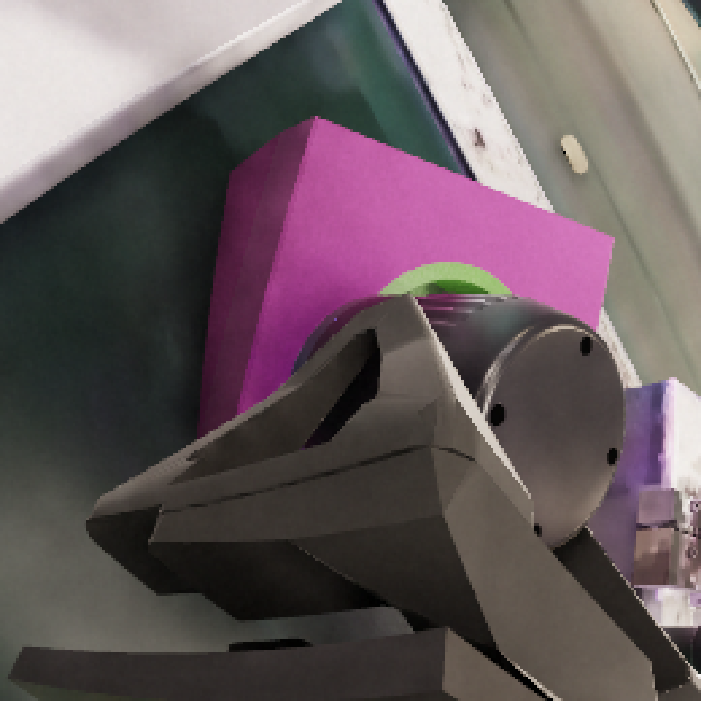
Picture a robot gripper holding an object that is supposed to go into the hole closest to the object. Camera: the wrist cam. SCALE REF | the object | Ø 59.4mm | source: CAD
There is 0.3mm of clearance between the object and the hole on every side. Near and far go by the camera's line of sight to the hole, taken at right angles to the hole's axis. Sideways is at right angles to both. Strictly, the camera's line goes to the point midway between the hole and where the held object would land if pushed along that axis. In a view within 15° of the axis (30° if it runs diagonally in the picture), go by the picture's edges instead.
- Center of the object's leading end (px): (376, 397)
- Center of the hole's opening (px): (447, 375)
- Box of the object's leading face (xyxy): [284, 295, 453, 496]
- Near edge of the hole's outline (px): (366, 343)
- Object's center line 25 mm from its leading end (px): (435, 412)
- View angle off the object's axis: 36.5 degrees
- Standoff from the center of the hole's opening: 9 mm
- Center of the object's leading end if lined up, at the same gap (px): (464, 380)
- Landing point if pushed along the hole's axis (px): (361, 390)
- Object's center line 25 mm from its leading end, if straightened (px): (423, 418)
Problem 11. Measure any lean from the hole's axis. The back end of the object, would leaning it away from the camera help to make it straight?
No
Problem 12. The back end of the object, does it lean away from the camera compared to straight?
Yes
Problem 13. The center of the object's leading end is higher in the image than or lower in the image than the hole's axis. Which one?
Lower
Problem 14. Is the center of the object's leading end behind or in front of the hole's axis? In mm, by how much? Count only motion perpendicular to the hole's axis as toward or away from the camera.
26 mm in front
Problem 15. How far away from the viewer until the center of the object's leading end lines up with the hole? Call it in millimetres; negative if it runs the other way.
+26
